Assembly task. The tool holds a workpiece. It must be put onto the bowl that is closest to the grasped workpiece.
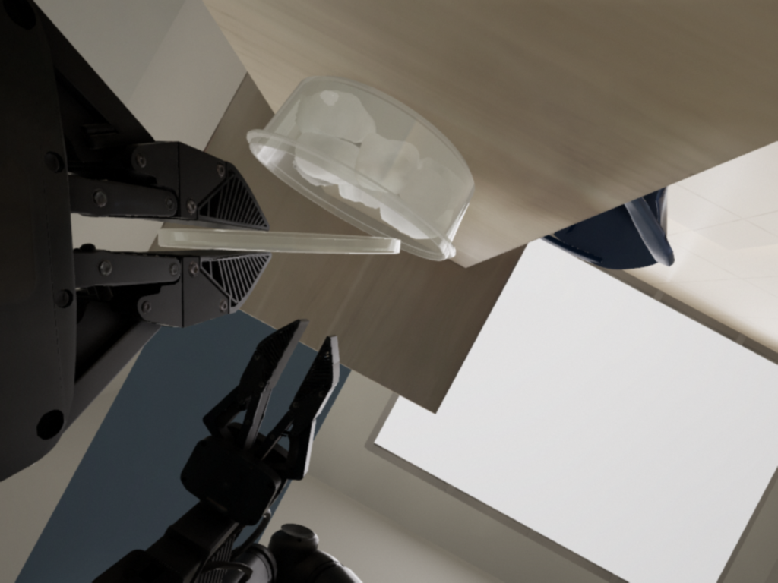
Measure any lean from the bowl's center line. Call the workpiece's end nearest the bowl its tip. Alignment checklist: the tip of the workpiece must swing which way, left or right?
right

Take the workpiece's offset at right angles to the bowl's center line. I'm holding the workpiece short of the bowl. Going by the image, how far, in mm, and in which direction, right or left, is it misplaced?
28 mm, left

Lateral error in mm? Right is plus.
-28 mm

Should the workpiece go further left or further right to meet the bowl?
right
